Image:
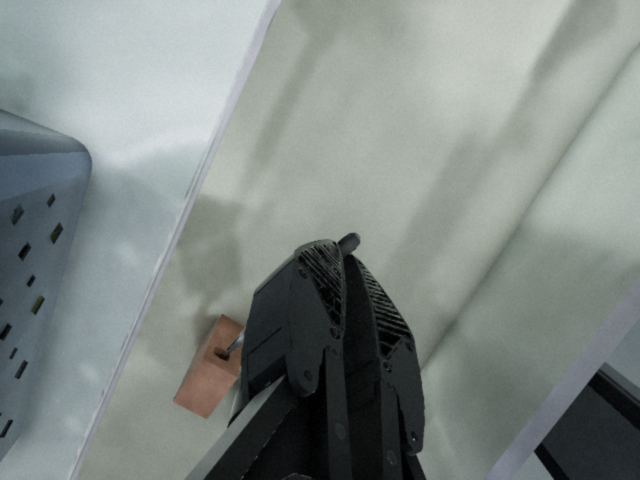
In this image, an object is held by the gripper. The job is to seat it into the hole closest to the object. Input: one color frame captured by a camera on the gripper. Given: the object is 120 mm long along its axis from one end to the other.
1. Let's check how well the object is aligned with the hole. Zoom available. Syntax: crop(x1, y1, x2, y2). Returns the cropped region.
crop(180, 300, 280, 400)
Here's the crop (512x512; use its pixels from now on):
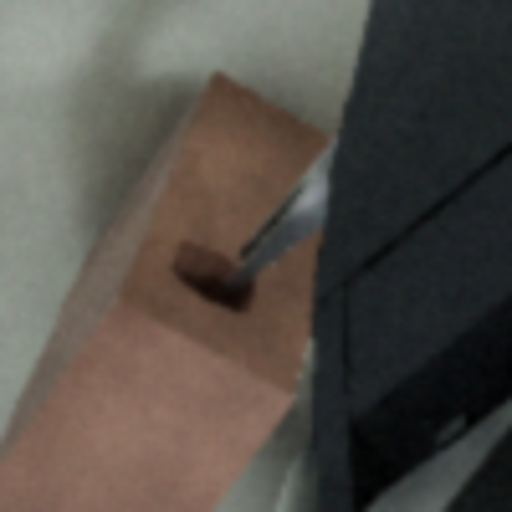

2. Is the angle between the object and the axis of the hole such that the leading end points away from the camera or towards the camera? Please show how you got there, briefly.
If it were straight, the object would be seen about 58° from end-on
It's seen about 44° from end-on
Its back end leans 58 - 44 = 14° towards the camera, so its leading end points away from the camera
Final answer: away

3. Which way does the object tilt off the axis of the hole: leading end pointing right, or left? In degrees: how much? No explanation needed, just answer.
left, 9°

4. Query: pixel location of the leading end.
(234, 270)

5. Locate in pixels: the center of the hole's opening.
(214, 276)

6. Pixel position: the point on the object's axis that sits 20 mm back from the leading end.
(326, 189)

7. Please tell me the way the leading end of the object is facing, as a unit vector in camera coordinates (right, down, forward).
[-0.66, 0.61, 0.44]

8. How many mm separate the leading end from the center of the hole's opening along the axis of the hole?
2.5 mm

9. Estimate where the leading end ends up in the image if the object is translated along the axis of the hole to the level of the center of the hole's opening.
(223, 285)
